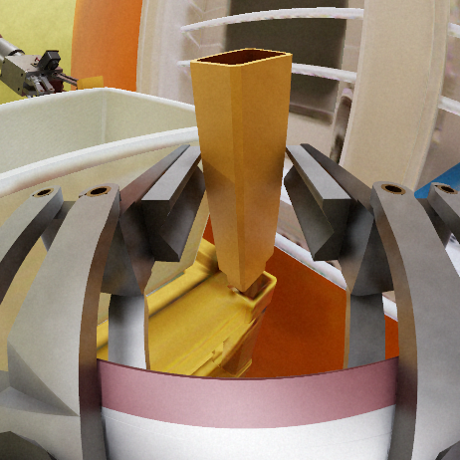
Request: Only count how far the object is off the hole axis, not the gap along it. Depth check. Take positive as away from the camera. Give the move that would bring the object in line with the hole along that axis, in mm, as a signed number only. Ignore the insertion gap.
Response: +8.2

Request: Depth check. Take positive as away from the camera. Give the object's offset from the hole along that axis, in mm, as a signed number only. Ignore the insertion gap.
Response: -8.2

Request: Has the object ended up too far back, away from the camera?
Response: No

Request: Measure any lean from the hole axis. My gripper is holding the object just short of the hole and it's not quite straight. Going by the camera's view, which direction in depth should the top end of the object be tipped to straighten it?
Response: Away from the camera

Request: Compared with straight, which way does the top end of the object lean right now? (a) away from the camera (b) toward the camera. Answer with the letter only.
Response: b

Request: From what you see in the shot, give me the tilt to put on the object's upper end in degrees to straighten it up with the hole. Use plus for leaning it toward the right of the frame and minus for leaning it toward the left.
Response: 4°

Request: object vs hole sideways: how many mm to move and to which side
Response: 5.4 mm, right

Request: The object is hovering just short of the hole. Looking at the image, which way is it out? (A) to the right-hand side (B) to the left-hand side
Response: B

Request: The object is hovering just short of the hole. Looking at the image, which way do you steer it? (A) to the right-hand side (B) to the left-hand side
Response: A
